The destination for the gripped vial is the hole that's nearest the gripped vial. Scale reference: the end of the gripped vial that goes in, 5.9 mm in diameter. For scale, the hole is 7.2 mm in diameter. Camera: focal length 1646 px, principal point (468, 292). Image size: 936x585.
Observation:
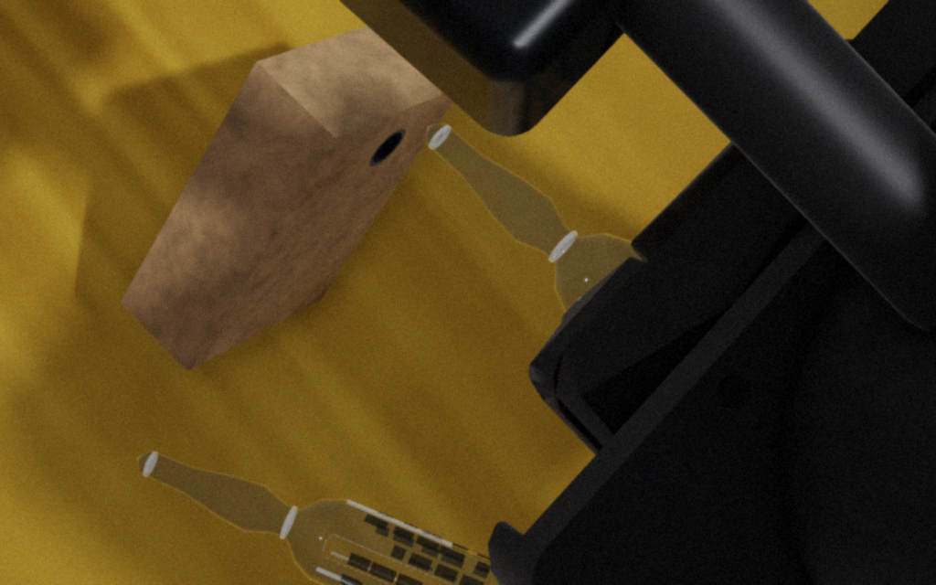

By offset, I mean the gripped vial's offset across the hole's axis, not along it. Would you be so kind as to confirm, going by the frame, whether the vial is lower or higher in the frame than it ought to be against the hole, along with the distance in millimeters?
Higher, 7.6 mm
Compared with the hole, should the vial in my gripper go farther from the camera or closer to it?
It should go farther from the camera.
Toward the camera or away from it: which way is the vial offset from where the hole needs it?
Toward
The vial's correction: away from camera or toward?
Away from the camera.
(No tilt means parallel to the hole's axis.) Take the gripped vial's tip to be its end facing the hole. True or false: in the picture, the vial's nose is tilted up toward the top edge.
False
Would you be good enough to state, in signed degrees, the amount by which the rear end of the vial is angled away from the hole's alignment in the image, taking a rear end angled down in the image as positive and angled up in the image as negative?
-1.8°
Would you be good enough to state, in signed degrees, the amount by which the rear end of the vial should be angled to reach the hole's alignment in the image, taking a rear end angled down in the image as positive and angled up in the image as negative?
+1.8°
